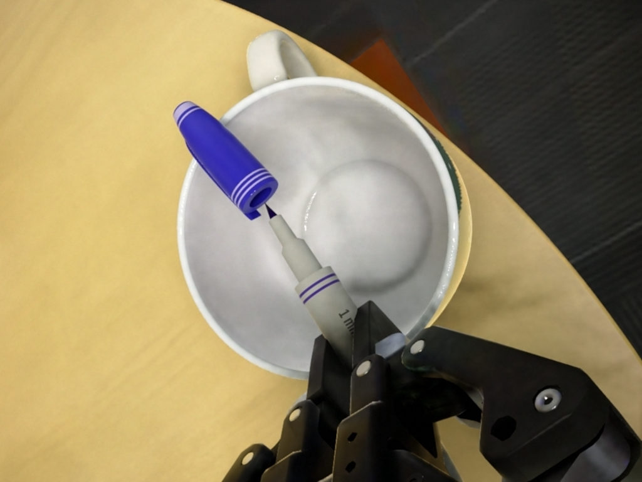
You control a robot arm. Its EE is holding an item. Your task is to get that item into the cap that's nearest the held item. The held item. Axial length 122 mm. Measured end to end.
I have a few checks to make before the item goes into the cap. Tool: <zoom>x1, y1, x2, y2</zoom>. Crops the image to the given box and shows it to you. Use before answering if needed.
<zoom>220, 170, 320, 270</zoom>
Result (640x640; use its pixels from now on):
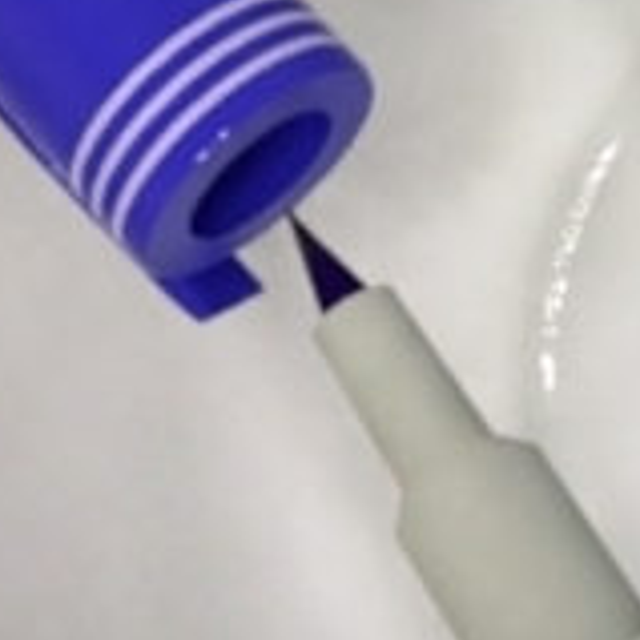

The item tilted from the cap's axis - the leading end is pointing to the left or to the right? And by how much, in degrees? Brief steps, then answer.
Leading end at [282, 204]
30 mm back along its center line: [550, 620]
If it were straight, that would be at [613, 573]
The difference has a component of 78.5 px to the left
At about 17.36 px/mm, that's 78.5 / 17.36 = 4.5 mm
Its rear end leans asin(4.5 / 30) = 9° that way, so its leading end points to the right
Answer: Right, 9°

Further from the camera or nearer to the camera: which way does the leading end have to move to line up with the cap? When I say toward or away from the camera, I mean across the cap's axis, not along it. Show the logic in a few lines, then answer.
Leading end at [282, 204], cap at [260, 174]
Gap along the axis ≈ 2.8 mm
Pushed straight in, it lands at [252, 170]
Its miss has a component of 8.6 px nearer to the camera
Scale that way ≈ 5.63 px/mm
Offset = 8.6 / 5.63 = 1.5 mm
Answer: Further
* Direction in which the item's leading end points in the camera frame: [-0.54, -0.81, 0.22]
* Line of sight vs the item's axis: 71°
